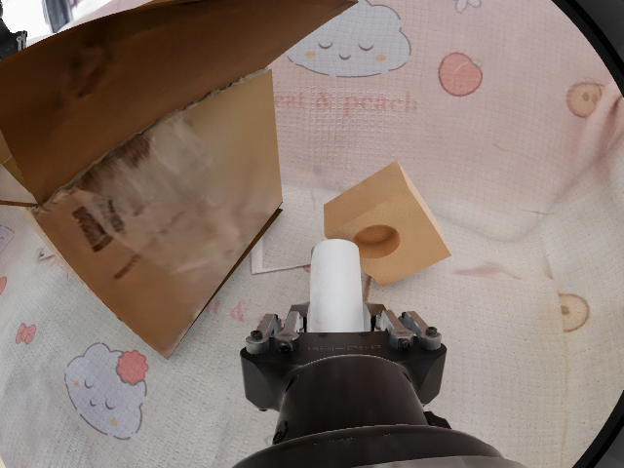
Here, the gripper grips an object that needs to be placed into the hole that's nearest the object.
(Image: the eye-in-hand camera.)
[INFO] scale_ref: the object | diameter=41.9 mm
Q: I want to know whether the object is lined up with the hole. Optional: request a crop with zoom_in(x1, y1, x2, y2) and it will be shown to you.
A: zoom_in(180, 120, 430, 370)
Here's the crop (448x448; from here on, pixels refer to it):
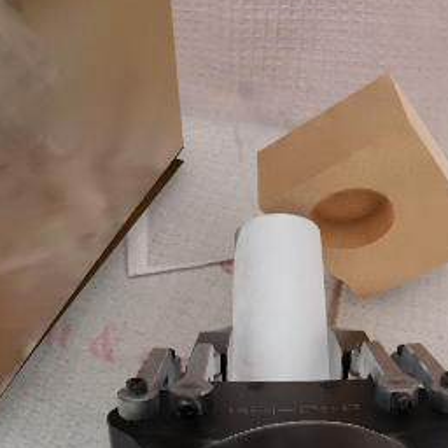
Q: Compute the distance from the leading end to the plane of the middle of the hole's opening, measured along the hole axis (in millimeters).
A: 7.6 mm
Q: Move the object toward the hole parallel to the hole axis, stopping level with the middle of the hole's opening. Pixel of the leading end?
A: [276, 224]
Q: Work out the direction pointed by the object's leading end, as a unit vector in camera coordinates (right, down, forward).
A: [0.01, -0.84, 0.54]
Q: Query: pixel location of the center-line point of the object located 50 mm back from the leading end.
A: [279, 334]
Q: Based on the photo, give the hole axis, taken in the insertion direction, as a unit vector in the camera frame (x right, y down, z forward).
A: [0.02, -0.71, 0.70]
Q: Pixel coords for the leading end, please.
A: [277, 236]
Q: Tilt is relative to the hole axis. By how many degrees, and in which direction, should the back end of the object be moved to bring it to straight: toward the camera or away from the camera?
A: 12°, toward the camera
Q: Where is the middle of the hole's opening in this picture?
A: [351, 220]
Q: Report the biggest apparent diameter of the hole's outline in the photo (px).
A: 88 px
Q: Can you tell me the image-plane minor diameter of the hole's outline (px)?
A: 59 px
